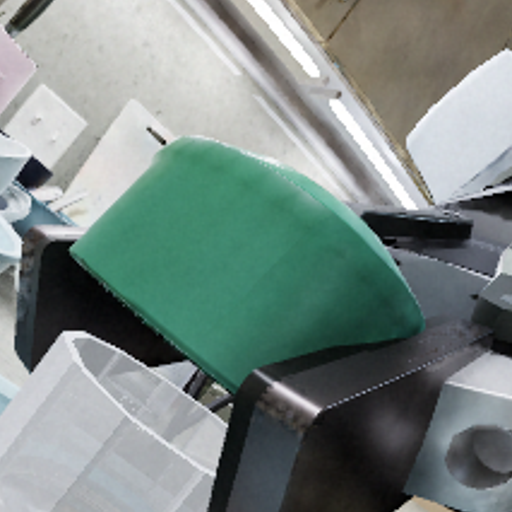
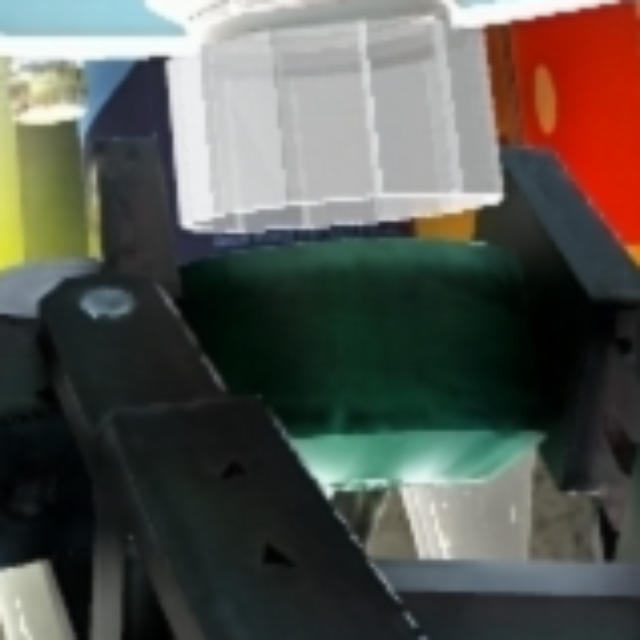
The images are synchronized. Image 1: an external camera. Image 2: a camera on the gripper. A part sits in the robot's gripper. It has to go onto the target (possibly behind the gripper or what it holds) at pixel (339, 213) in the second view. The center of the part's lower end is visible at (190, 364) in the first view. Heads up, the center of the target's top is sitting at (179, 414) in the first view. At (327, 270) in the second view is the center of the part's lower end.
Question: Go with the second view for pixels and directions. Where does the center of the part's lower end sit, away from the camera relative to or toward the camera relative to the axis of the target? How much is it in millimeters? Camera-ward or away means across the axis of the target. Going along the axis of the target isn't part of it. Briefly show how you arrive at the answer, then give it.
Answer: The second view: leading end at (327, 270), target at (339, 213)
The first view: leading end at (190, 364), target at (179, 414)
Let g be the gap along the axis, d the offset away from the second view's camera, and s the offset to the right in the second view
s ≈ -1.9 mm
In the second view it looks 6.0 mm out along the axis: 1.0 g + 0.08 d = 6.0
In the first view it looks -2.6 mm across the axis (right is positive): -0.48 d + 0.88 s = -2.6
Solving: g = 5.8 mm, d = 1.9 mm
Final answer: away, 1.9 mm
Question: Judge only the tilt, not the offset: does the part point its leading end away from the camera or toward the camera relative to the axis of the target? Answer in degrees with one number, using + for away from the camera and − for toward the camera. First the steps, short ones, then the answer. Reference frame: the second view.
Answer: If it were straight, the part would be seen about 87° from end-on
It's seen about 79° from end-on
Its rear end leans 87 - 79 = 8° toward the camera, so its leading end points away from the camera
Final answer: 8
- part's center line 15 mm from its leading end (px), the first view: (269, 273)
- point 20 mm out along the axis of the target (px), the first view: (276, 284)
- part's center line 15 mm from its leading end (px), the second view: (343, 409)
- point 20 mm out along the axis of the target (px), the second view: (359, 401)
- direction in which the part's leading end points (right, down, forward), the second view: [-0.05, -0.95, 0.31]
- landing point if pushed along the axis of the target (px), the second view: (322, 216)
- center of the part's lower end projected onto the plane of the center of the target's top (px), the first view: (161, 402)
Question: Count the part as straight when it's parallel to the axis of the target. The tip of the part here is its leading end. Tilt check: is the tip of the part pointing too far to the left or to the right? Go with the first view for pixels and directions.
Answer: left
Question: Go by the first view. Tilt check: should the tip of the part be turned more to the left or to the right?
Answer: right
